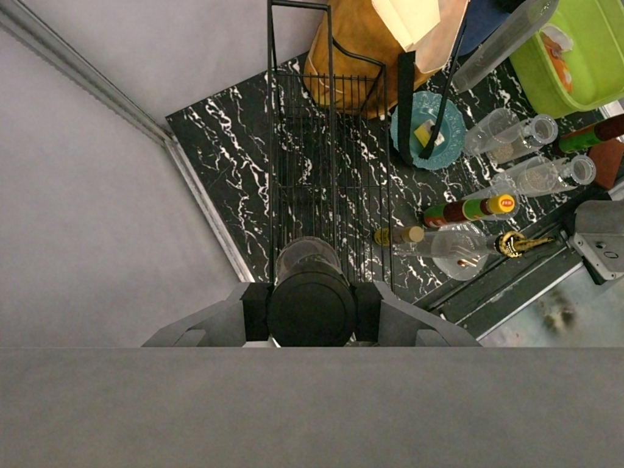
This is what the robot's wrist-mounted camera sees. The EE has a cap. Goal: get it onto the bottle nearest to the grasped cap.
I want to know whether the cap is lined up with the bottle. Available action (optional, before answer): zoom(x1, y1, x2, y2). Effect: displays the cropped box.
zoom(220, 240, 370, 390)
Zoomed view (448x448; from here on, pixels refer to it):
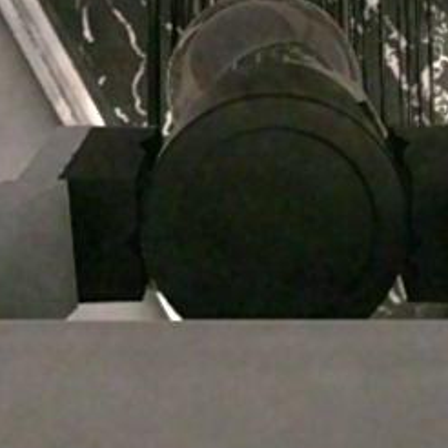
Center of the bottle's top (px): (307, 152)
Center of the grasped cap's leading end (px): (275, 161)
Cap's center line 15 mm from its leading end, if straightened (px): (286, 188)
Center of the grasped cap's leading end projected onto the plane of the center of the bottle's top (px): (271, 152)

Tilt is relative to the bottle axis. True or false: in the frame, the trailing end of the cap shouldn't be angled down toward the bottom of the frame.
True

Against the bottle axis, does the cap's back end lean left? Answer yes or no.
Yes
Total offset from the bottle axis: 6 mm
